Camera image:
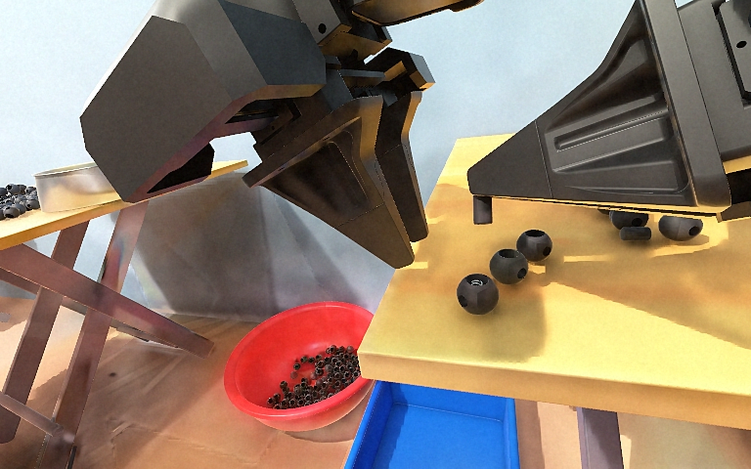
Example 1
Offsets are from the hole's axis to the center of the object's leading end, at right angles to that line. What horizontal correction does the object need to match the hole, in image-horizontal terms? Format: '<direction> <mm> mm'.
left 2.8 mm

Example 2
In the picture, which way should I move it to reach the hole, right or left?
left

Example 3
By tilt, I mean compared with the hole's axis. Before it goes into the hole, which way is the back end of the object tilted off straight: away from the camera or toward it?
The back end is tilted 25° away from the camera.

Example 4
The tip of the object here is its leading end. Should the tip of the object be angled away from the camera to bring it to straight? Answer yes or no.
yes

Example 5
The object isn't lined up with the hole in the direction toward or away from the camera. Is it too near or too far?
Too far

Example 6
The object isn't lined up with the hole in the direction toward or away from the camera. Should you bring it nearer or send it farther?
Nearer
